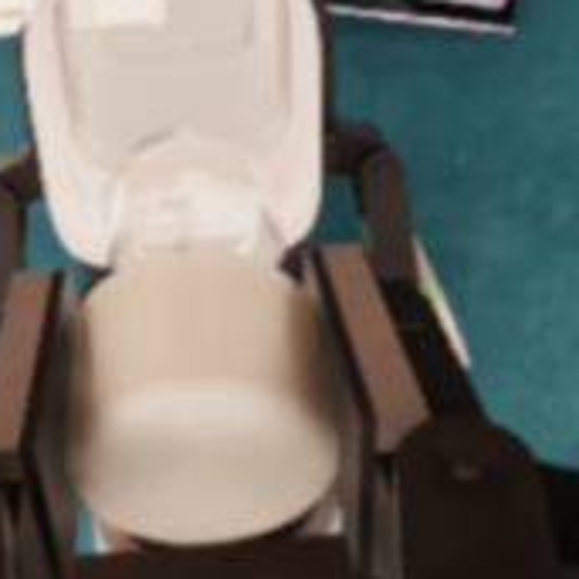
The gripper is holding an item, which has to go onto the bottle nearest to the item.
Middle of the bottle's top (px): (196, 255)
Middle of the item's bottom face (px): (194, 342)
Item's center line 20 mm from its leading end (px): (203, 471)
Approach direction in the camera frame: [-0.04, -0.50, 0.86]
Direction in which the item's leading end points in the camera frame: [-0.05, -0.73, 0.69]
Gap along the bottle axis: 19.3 mm
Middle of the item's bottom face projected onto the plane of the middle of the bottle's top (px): (190, 274)
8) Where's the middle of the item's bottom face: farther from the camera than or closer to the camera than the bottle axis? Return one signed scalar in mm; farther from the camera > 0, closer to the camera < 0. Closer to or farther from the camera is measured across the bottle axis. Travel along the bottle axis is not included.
3.0
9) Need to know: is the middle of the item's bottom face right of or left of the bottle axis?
Left
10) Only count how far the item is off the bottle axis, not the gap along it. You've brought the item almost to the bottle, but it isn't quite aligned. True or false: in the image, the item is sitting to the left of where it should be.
True
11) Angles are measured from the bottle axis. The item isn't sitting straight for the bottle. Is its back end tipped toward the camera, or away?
Away
